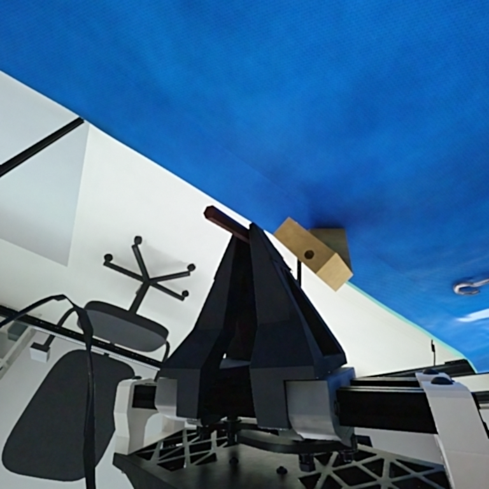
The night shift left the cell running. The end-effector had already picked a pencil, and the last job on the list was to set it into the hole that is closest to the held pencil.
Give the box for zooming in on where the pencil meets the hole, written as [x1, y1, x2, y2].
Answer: [240, 220, 340, 320]
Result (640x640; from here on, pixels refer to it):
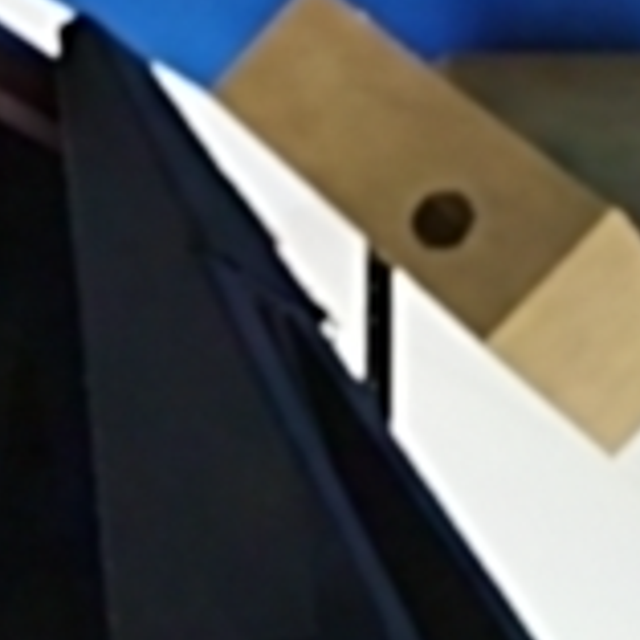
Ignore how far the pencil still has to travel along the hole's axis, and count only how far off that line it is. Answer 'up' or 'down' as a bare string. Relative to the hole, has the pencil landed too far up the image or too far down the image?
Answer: down
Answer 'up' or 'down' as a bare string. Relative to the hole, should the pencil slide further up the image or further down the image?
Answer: up
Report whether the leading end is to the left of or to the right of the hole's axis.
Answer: left
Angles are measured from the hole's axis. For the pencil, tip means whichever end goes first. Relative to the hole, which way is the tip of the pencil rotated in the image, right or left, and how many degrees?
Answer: Left, 3 degrees
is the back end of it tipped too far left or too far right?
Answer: right
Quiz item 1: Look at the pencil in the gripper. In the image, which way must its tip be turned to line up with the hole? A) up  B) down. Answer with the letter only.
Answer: B
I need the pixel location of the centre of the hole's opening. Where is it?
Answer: (442, 220)
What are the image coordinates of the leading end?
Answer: (281, 242)
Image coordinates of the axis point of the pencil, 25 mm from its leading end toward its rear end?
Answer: (193, 188)
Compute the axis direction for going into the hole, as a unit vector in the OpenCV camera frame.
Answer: [0.55, 0.38, 0.75]
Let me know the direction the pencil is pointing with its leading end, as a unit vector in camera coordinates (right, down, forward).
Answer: [0.50, 0.27, 0.82]
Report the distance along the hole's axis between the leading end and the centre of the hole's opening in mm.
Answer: 12.4 mm
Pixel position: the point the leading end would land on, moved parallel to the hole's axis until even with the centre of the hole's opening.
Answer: (323, 276)
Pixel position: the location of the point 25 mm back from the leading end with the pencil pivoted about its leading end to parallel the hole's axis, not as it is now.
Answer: (179, 163)
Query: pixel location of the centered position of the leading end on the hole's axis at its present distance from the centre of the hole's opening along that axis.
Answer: (404, 182)
